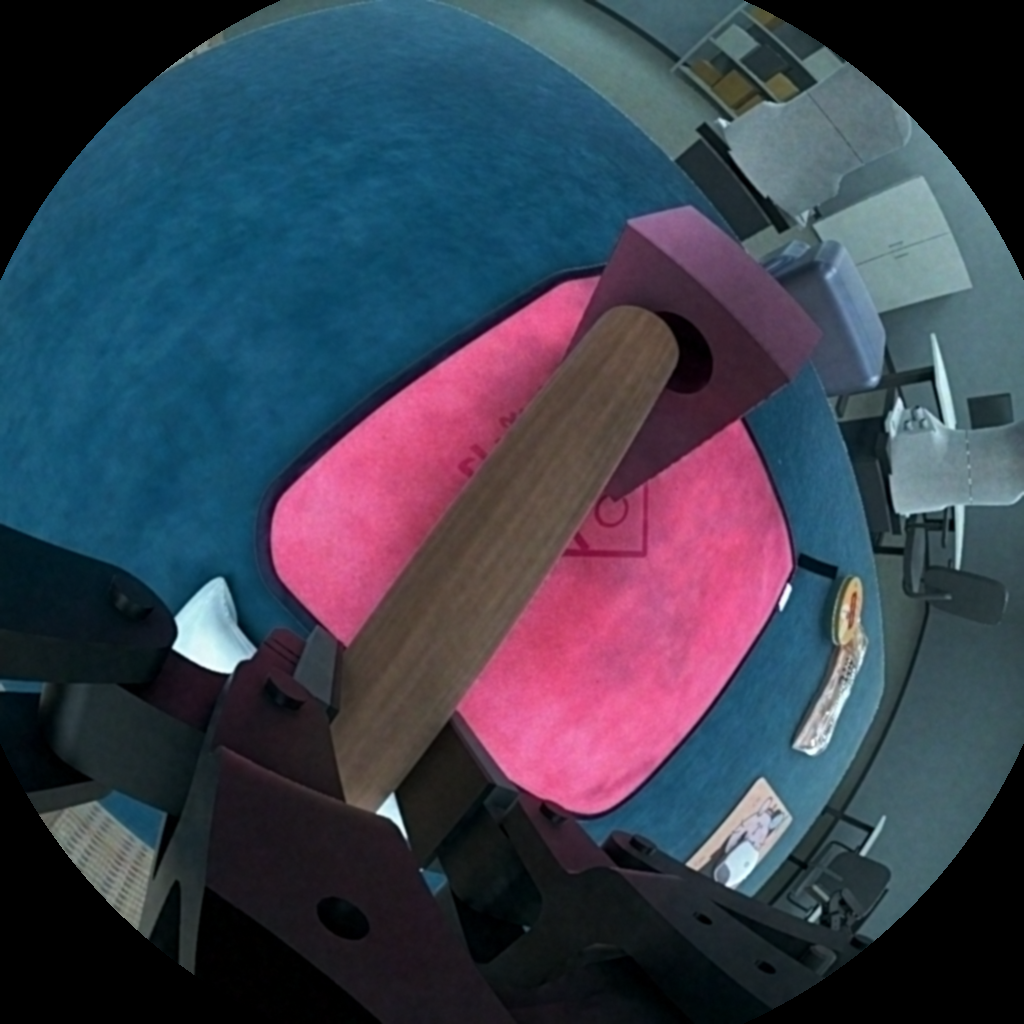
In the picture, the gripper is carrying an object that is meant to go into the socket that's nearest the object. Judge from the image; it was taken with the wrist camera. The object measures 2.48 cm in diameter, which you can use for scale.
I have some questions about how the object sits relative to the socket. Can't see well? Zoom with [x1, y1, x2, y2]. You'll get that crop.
[370, 190, 800, 620]
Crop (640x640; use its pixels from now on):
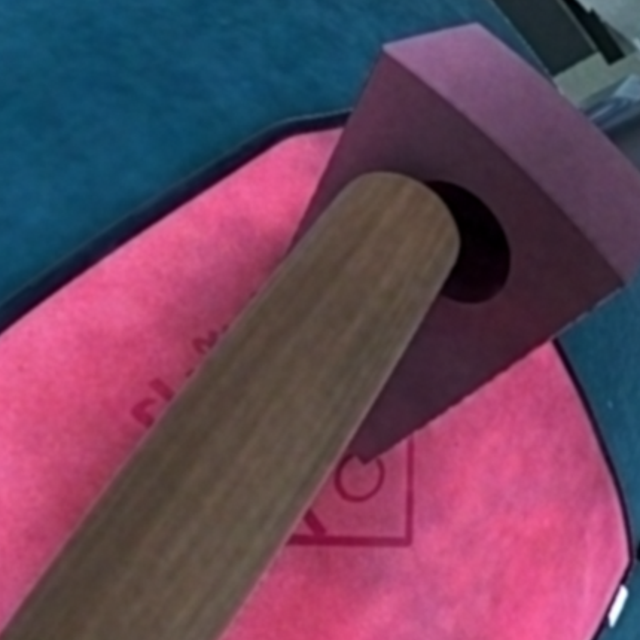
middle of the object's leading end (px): (401, 221)
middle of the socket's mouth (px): (450, 243)
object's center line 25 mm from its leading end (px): (344, 304)
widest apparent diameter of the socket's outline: 138 px
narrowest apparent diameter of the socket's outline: 98 px
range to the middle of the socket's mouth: 11.5 cm
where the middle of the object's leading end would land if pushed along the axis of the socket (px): (410, 215)
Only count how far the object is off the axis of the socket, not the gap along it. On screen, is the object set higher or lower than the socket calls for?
higher
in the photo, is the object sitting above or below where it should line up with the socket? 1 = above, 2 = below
1
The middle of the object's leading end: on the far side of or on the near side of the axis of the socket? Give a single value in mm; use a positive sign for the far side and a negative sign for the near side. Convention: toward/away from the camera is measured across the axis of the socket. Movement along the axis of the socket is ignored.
4.1
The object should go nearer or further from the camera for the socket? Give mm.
Nearer, 4.1 mm.
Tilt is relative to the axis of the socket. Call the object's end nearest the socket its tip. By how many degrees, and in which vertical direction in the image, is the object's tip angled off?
14.2° up
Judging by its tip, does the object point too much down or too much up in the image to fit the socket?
up
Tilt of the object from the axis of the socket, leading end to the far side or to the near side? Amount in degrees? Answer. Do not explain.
1.8° to the far side
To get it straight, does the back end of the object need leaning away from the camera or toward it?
Away from the camera
